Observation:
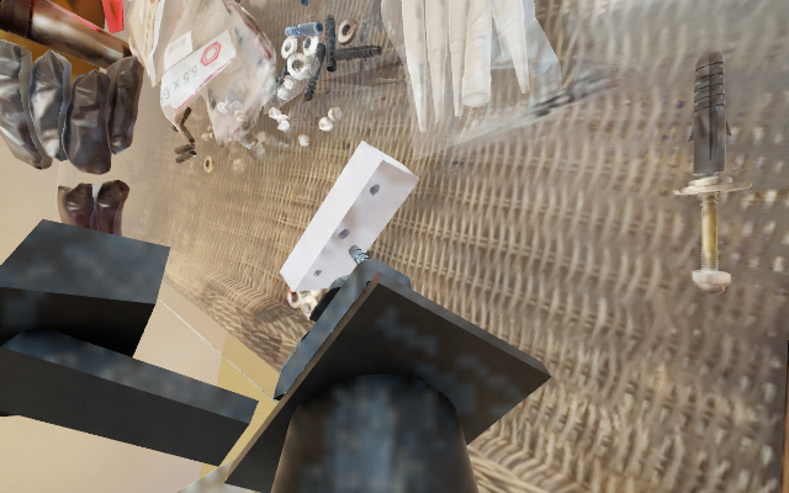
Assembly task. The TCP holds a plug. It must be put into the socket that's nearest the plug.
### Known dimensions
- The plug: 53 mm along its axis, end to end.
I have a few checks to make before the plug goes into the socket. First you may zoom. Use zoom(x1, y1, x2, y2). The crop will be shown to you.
zoom(280, 160, 410, 290)
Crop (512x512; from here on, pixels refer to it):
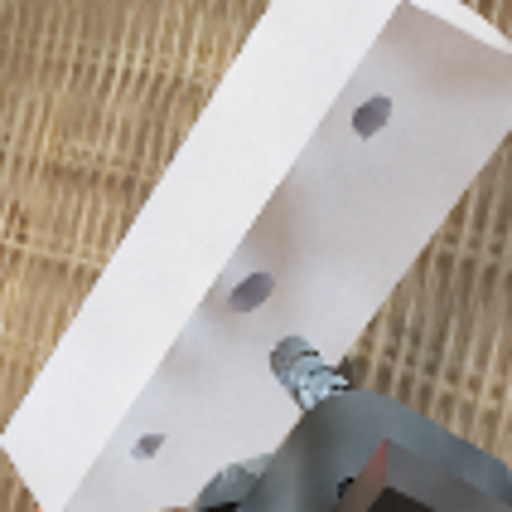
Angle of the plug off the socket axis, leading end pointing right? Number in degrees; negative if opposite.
0
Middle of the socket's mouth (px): (251,292)
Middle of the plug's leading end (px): (284,349)
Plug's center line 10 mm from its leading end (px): (314,386)
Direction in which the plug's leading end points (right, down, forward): [-0.60, -0.65, 0.47]
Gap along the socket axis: 14.2 mm
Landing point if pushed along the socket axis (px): (242,298)
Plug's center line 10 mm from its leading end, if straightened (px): (316,387)
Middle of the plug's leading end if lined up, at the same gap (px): (294,343)
